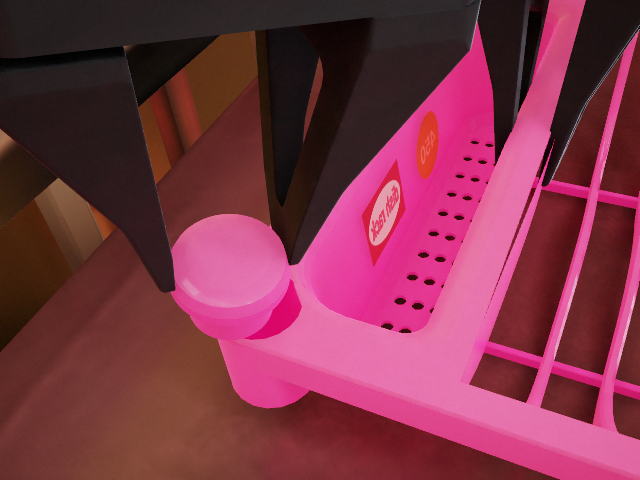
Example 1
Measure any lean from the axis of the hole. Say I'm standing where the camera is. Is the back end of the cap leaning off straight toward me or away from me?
Toward
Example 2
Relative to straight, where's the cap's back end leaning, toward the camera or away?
It's leaning toward the camera.
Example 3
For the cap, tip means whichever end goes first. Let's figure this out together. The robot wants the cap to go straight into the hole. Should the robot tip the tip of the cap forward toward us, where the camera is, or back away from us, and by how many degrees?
Forward toward us, 11 degrees.
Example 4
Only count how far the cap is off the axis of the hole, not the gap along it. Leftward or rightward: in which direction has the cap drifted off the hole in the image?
Leftward
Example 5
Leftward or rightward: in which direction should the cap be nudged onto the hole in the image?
Rightward
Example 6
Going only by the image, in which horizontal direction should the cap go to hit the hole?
Rightward
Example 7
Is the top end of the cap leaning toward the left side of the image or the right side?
Right side
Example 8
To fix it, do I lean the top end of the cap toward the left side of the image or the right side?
Left side
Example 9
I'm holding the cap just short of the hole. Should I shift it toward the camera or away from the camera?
I should shift it away from the camera.
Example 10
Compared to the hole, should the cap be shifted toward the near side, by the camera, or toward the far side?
Toward the far side, 4.4 mm.
